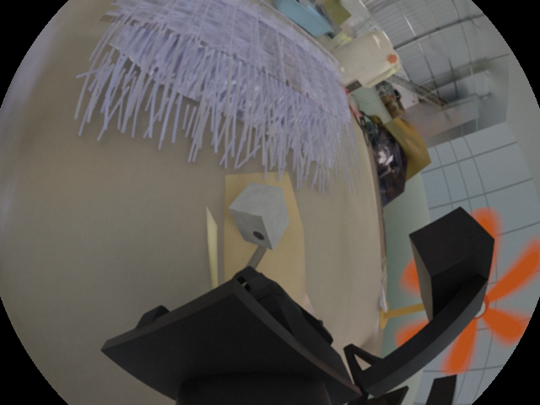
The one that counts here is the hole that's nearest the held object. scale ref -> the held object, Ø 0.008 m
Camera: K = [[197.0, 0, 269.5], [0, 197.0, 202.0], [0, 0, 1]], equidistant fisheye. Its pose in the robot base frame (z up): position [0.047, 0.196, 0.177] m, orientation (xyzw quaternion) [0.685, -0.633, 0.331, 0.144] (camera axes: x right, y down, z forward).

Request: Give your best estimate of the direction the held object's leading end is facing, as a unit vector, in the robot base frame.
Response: [0.76, -0.64, -0.08]

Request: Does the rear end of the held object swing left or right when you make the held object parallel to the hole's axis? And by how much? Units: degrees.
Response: 1° left

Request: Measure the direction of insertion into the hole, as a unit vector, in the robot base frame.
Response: [0.78, -0.62, 0.00]

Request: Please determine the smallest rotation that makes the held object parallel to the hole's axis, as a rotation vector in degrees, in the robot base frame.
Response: [-3, -4, 2]

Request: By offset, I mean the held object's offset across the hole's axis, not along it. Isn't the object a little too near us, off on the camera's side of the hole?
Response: Yes

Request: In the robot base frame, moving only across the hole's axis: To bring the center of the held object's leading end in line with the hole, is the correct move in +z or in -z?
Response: -z

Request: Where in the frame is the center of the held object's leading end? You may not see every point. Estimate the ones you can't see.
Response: (262, 247)

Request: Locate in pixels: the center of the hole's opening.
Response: (258, 235)

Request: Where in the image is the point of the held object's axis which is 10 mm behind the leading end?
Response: (257, 256)

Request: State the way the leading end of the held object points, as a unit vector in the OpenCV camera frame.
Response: [0.43, -0.61, 0.66]

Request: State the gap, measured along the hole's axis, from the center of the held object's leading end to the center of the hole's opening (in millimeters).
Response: 11.5

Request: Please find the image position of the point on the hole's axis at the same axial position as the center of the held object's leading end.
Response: (252, 245)

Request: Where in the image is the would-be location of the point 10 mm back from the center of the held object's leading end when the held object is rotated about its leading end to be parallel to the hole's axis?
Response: (256, 256)

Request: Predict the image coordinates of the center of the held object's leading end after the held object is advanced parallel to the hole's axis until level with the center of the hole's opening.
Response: (268, 238)
